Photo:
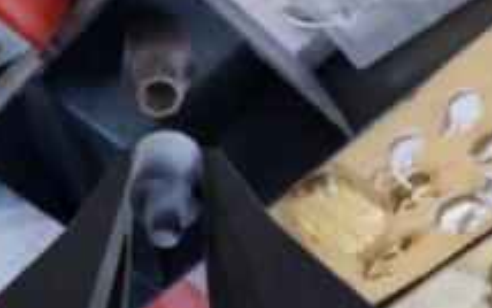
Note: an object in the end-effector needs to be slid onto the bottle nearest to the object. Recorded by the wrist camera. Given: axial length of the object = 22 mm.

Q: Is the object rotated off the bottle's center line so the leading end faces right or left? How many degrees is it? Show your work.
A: Leading end at (168, 161)
20 mm back along its center line: (165, 229)
If it were straight, that would be at (172, 230)
The difference has a component of 6.6 px left
At about 5.3 px/mm, that's 6.6 / 5.3 = 1.2 mm
Its rear end leans asin(1.2 / 20) = 3° that way, so its leading end points right
=> right, 3 degrees
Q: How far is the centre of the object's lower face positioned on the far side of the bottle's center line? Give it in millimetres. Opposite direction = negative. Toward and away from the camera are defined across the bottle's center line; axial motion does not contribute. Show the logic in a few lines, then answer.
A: Leading end at (168, 161), bottle at (159, 96)
Gap along the axis ≈ 22.0 mm
Pushed straight on, it lands at (165, 109)
Its miss has a component of 12.9 px farther from the camera
Scale that way ≈ 3.23 px/mm
Offset = 12.9 / 3.23 = 4.0 mm
=> 4.0
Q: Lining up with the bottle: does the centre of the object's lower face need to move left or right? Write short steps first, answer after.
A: Leading end at (168, 161), bottle at (159, 96)
Gap along the axis ≈ 22.0 mm
Pushed straight on, it lands at (165, 109)
Its miss has a component of 4.7 px right
Scale that way ≈ 3.69 px/mm
Offset = 4.7 / 3.69 = 1.3 mm
=> left
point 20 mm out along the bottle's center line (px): (161, 141)
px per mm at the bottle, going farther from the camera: 3.3
